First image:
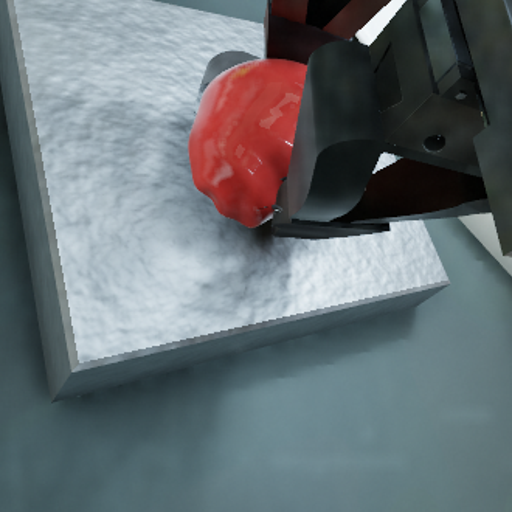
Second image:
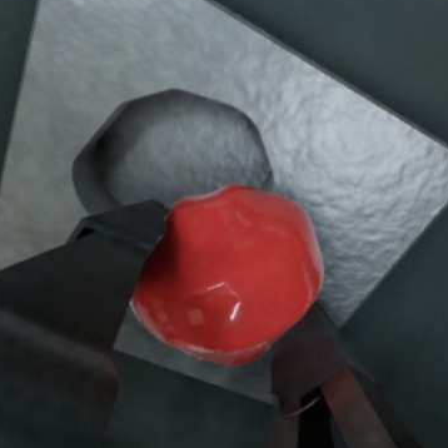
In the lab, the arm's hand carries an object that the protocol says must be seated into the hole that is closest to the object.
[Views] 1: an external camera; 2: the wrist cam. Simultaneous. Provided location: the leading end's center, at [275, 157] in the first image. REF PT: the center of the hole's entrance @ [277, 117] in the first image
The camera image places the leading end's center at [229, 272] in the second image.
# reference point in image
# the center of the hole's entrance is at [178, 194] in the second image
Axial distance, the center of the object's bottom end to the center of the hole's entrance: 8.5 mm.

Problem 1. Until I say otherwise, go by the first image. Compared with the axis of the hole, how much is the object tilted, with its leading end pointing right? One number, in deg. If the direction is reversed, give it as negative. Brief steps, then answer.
Leading end at [275, 157]
10 mm back along its center line: [293, 140]
If it were straight, that would be at [290, 138]
The difference has a component of 3.9 px right
At about 3.64 px/mm, that's 3.9 / 3.64 = 1.1 mm
Its rear end leans asin(1.1 / 10) = 6° that way, so its leading end points left
Final answer: -6
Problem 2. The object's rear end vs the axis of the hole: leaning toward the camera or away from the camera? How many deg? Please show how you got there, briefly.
If it were straight, the object would be seen about 44° from end-on
It's seen about 44° from end-on
Its rear end leans 44 - 44 = 0°
Final answer: 0 deg
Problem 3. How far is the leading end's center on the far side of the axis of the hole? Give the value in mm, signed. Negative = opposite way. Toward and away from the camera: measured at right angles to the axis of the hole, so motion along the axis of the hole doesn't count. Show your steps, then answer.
The first image: leading end at [275, 157], hole at [277, 117]
The second image: leading end at [229, 272], hole at [178, 194]
Let g be the gap along the axis, d the offset away from the first image's camera, and s the offset to the right in the first image
s ≈ 6.9 mm
In the first image it looks -10.0 mm out along the axis: 0.74 g + 0.68 d - 0.02 s = -10.0
In the second image it looks 14.5 mm out along the axis: 0.44 g - 0.64 d - 0.64 s = 14.5
Solving: g = 8.5 mm, d = -23.7 mm
Final answer: -23.7
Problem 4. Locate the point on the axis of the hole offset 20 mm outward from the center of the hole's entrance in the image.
[304, 79]
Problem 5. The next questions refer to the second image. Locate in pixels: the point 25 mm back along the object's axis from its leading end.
[234, 333]
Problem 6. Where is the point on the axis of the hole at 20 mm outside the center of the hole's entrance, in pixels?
[163, 228]
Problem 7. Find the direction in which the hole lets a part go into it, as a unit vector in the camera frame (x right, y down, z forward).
[0.00, -0.51, 0.86]
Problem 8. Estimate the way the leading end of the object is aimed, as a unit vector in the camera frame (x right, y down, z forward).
[-0.10, -0.49, 0.87]
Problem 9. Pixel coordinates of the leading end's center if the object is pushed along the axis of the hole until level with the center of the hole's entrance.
[230, 256]
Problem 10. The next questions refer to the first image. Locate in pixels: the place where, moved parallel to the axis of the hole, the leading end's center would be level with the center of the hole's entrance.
[263, 173]
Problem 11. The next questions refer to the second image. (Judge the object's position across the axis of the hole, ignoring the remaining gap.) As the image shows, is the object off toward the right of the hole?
Yes
